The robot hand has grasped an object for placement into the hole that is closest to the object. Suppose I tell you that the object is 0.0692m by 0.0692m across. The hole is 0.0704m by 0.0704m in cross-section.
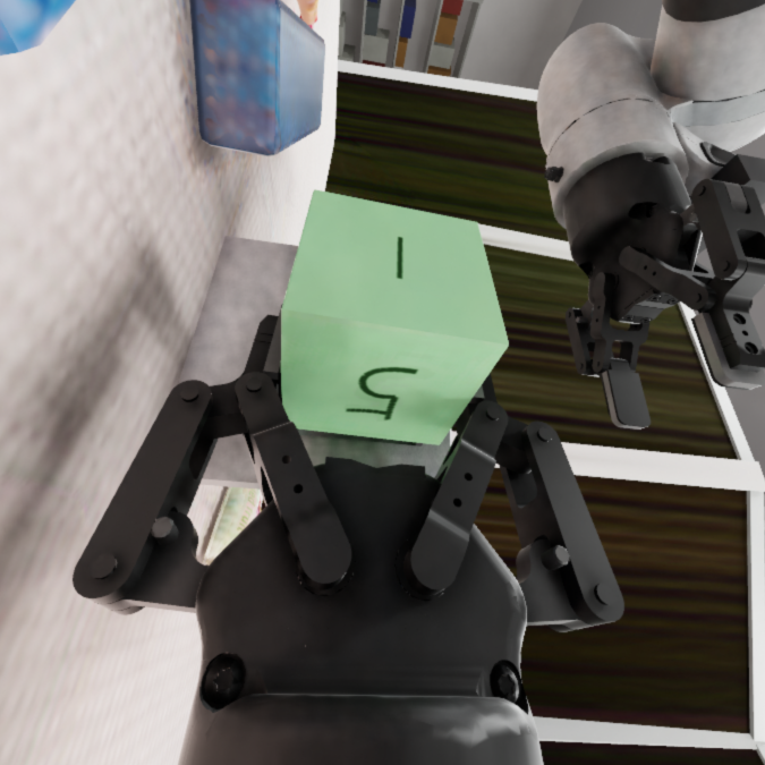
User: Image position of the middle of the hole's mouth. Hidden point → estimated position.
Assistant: (355, 371)
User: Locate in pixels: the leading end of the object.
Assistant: (365, 372)
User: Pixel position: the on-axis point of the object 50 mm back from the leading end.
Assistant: (387, 296)
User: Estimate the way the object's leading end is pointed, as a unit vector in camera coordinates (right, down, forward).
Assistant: [-0.20, 0.63, 0.75]
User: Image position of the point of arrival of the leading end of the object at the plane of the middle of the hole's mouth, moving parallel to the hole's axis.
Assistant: (363, 380)
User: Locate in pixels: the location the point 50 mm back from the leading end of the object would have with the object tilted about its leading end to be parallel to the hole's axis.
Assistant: (379, 319)
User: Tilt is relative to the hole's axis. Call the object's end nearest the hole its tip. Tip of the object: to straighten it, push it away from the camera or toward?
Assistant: Away
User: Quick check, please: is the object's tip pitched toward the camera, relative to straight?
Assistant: Yes
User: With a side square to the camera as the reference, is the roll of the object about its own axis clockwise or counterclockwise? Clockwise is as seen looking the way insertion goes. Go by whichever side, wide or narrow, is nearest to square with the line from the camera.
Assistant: counterclockwise
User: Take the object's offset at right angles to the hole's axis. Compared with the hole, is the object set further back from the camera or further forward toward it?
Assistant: Further forward
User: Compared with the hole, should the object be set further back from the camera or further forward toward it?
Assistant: Further back
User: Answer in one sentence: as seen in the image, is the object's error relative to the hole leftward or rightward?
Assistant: Its error is rightward.
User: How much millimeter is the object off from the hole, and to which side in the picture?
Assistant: 4.9 mm to the right
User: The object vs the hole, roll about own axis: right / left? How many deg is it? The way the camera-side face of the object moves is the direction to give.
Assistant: 0.0°
